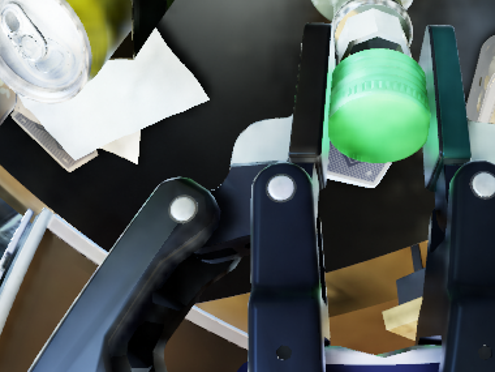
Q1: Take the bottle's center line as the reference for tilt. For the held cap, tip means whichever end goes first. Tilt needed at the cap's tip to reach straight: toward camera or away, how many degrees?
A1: Away, 5°

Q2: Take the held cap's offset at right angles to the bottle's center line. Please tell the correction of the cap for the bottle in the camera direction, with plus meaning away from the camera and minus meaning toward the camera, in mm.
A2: -1.8 mm

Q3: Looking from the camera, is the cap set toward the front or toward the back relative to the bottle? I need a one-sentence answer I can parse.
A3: It is set toward the back.

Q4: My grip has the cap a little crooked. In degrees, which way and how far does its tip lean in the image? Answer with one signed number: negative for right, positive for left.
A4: -4°

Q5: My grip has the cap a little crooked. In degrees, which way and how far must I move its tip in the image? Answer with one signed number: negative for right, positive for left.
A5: 4°

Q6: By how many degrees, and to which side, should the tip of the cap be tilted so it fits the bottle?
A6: 4° to the left
